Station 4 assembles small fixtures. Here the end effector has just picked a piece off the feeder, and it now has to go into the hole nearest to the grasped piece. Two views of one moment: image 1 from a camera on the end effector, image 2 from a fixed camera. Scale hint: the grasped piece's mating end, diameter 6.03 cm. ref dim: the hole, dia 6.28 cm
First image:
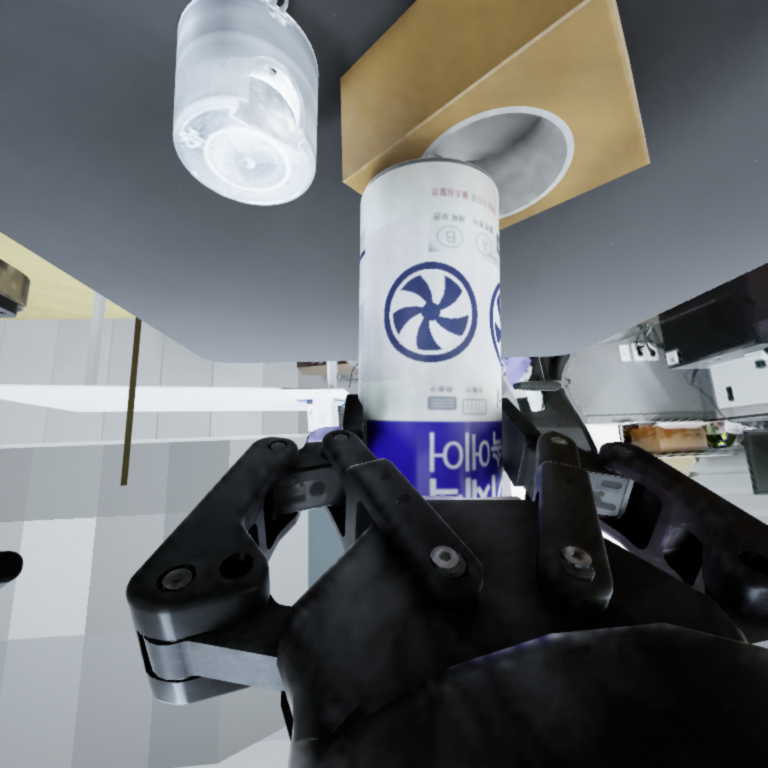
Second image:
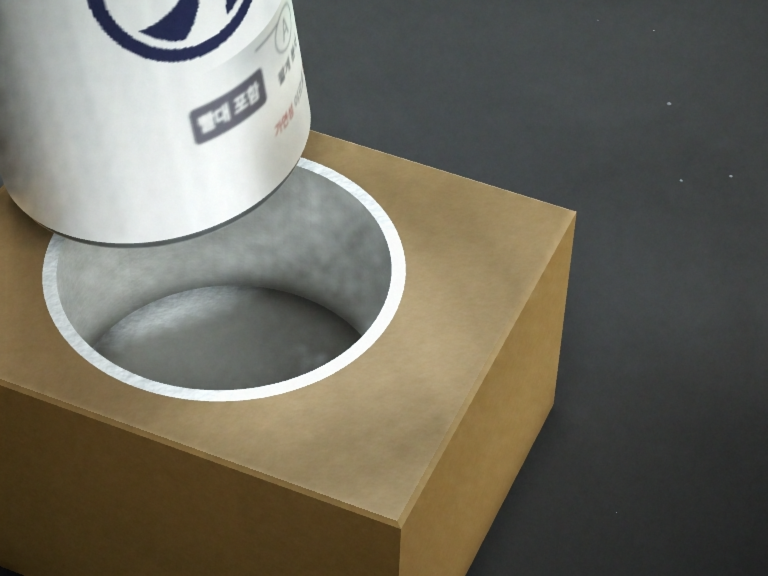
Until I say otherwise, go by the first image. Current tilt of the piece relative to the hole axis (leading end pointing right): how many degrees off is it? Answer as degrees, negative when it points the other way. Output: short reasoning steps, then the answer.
Leading end at (428, 200)
50 mm back along its center line: (428, 310)
If it were straight, that would be at (435, 305)
The difference has a component of 9.0 px left
At about 2.34 px/mm, that's 9.0 / 2.34 = 3.8 mm
Its rear end leans asin(3.8 / 50) = 4° that way, so its leading end points right
Final answer: 4
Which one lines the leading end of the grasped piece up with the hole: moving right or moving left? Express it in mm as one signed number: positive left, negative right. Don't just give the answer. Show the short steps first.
Leading end at (428, 200), hole at (489, 176)
Gap along the axis ≈ 8.9 mm
Pushed straight in, it lands at (426, 183)
Its miss has a component of 63.3 px left
Scale that way ≈ 2.31 px/mm
Offset = 63.3 / 2.31 = 27.4 mm
Final answer: -27.4
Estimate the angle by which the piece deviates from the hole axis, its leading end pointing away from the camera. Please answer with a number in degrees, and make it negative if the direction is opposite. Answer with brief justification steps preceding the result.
Leading end at (428, 200)
50 mm back along its center line: (428, 310)
If it were straight, that would be at (435, 305)
The difference has a component of 4.6 px away from the camera
At about 0.91 px/mm, that's 4.6 / 0.91 = 5.1 mm
Its rear end leans asin(5.1 / 50) = 6° that way, so its leading end points towards the camera
Final answer: -6
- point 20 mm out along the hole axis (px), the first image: (493, 216)
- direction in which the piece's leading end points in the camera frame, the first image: [0.01, -1.00, 0.07]
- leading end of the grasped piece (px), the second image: (157, 144)
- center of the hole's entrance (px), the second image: (224, 266)
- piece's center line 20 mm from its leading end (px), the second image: (138, 64)
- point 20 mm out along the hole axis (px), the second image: (221, 187)
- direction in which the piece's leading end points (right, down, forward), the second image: [0.10, 0.70, 0.71]
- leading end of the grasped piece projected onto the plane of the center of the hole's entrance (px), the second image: (159, 179)
